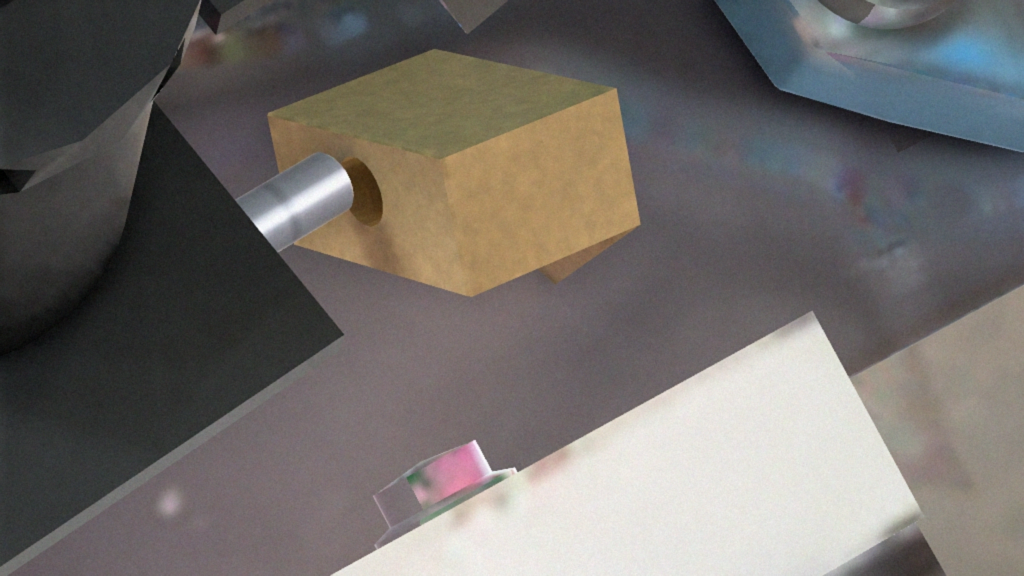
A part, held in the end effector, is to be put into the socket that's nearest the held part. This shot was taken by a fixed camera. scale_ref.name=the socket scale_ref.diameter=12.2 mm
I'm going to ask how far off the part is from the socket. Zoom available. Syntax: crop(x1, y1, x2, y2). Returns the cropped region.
crop(260, 100, 440, 280)
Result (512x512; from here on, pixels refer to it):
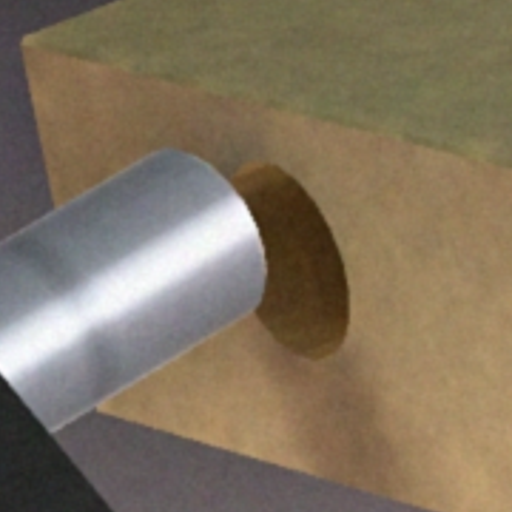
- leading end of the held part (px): [211, 227]
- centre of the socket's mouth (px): [286, 260]
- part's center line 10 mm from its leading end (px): [82, 304]
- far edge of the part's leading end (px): [168, 244]
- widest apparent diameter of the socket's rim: 210 px
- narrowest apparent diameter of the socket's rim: 104 px
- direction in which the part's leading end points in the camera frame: [0.73, -0.46, 0.51]
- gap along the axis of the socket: 3 mm
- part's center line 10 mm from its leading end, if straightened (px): [71, 283]
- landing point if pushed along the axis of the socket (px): [249, 212]
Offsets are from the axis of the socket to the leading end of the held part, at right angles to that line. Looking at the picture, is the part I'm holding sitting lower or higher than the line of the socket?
higher
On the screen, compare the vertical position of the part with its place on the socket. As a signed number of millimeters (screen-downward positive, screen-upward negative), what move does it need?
+3 mm
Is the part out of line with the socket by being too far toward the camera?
No
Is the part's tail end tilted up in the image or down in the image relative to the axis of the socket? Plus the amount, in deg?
7.8 degrees down
